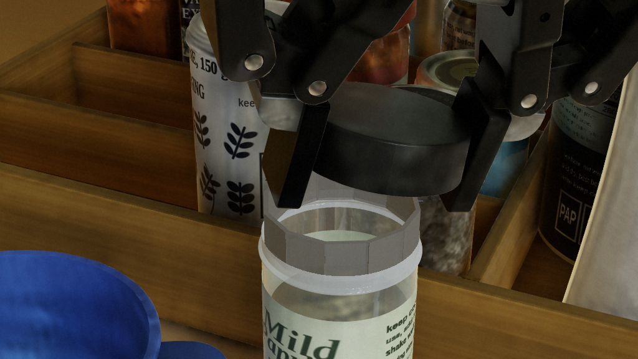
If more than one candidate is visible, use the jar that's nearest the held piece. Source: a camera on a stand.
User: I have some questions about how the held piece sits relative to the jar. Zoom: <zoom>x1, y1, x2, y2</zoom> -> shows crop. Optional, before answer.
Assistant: <zoom>210, 0, 560, 350</zoom>
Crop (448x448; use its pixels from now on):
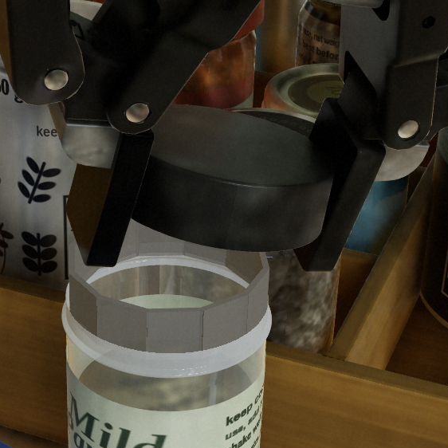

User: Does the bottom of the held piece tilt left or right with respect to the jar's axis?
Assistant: left

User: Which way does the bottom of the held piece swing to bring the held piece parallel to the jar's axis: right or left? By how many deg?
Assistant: 9.3 deg right

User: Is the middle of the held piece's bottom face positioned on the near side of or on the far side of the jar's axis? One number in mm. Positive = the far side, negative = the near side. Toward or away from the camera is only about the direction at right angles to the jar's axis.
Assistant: 14.9

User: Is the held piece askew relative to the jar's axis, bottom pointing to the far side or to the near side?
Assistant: near side

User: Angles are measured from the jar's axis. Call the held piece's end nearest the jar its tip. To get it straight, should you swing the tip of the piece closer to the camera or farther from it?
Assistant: farther

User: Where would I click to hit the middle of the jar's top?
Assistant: [167, 256]

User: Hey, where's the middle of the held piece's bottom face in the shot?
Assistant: [212, 204]

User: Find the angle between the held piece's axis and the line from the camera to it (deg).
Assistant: 69.1

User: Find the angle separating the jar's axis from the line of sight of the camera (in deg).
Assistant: 58.7

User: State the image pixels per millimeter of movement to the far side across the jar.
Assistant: 2.3

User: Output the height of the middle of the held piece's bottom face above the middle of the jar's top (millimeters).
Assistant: 5.4

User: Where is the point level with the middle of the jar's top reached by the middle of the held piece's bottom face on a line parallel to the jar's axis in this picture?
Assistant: [211, 224]

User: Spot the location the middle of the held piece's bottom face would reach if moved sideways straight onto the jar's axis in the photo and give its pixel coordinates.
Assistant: [168, 235]
